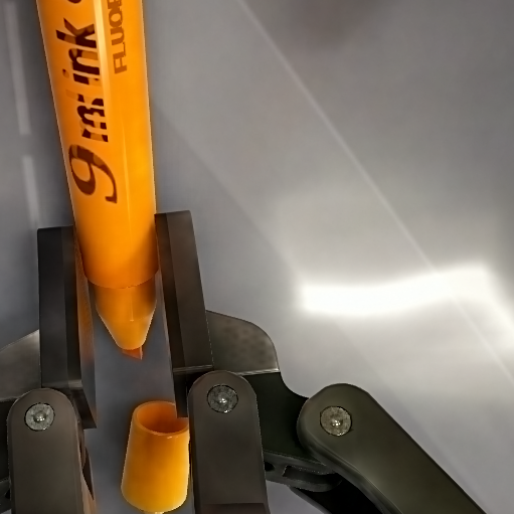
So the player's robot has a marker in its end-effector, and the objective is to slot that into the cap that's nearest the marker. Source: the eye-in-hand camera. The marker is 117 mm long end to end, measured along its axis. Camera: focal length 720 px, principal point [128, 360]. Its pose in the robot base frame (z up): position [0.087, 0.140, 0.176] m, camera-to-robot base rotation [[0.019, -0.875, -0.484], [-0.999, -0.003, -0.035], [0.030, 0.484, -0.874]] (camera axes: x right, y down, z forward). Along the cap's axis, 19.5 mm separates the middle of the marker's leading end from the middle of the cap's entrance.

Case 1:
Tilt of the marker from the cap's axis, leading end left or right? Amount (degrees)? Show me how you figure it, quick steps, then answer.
Leading end at [134, 356]
50 mm back along its center line: [112, 165]
If it were straight, that would be at [154, 149]
The difference has a component of 38.5 px left
At about 4.93 px/mm, that's 38.5 / 4.93 = 7.8 mm
Its rear end leans asin(7.8 / 50) = 9° that way, so its leading end points right
So: 9° right

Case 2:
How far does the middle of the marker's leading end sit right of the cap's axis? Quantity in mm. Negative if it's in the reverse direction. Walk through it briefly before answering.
Leading end at [134, 356], cap at [162, 417]
Gap along the axis ≈ 19.5 mm
Pushed straight in, it lands at [128, 422]
Its miss has a component of 33.5 px left
Scale that way ≈ 3.87 px/mm
Offset = 33.5 / 3.87 = 8.7 mm
So: -8.7

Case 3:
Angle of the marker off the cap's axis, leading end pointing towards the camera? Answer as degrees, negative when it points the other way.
-11

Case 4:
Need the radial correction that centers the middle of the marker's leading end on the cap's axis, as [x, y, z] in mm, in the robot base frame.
[-0.4, -9.0, -2.9]

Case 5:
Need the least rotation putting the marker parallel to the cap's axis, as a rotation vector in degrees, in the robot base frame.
[1, 10, -10]

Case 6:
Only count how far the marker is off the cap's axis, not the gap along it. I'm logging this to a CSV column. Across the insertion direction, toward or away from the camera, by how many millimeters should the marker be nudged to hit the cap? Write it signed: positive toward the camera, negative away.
-3.9

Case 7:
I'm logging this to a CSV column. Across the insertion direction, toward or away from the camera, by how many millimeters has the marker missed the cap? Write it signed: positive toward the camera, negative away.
3.9

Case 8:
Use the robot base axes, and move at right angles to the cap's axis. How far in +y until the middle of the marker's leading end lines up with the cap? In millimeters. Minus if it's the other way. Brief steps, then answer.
Move right ≈ 8.7 mm, along [-0.06, -0.99, 0.11]
Move away from the camera ≈ 3.9 mm, along [0.02, -0.11, -0.99]
y: 8.7 × -0.99 + 3.9 × -0.11 = -9.0 mm
So: -9.0
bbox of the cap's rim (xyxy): [137, 402, 188, 433]
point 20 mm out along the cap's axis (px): [171, 351]
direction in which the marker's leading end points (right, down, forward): [0.10, 0.75, 0.65]
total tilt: 14°
